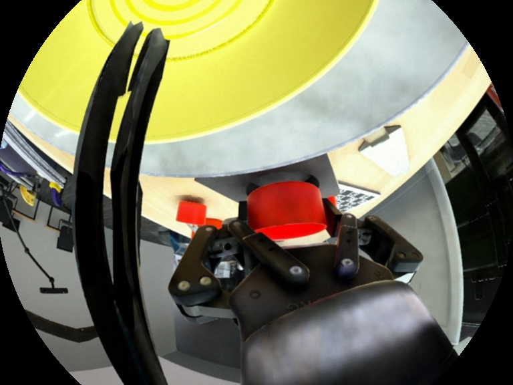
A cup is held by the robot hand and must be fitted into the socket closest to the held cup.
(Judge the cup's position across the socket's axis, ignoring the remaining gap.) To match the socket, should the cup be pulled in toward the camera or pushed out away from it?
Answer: Pushed out
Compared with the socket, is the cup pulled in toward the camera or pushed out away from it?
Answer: Pulled in
